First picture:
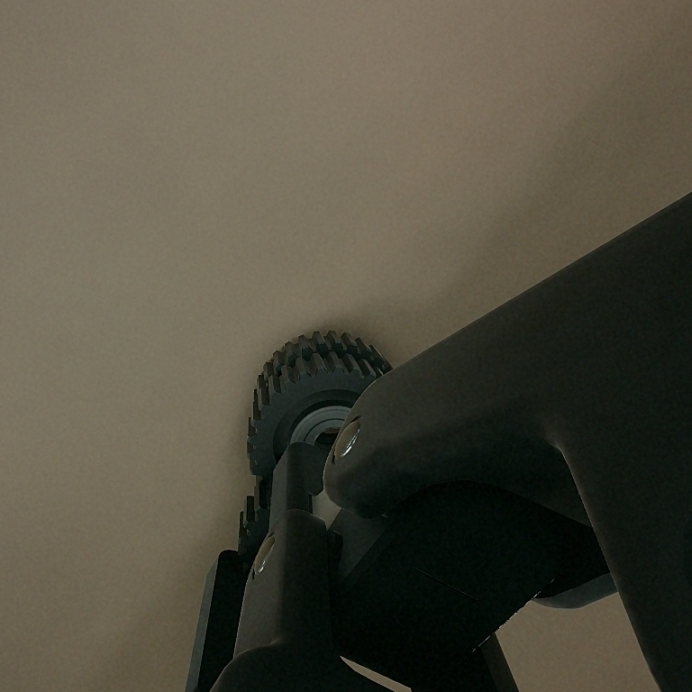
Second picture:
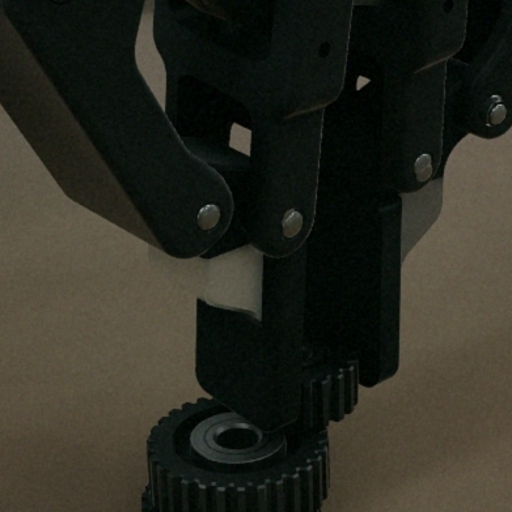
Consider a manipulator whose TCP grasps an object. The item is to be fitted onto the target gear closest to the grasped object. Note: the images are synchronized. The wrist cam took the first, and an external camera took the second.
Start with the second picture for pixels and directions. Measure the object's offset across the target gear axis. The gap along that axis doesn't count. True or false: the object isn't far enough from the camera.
False

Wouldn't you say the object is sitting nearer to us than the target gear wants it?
No
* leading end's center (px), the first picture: (297, 520)
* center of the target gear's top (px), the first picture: (334, 448)
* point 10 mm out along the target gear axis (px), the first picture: (341, 471)
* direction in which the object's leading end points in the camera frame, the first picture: [-0.14, -0.23, 0.96]
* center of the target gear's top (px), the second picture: (237, 436)
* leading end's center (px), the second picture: (298, 399)
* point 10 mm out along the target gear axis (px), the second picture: (235, 387)
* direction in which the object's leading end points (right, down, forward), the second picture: [0.03, 0.92, 0.39]
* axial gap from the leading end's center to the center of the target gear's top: 0.5 mm
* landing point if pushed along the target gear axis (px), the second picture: (298, 401)
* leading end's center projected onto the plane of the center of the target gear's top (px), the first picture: (297, 518)

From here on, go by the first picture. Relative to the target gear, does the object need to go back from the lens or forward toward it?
Forward toward the lens, 12.6 mm.
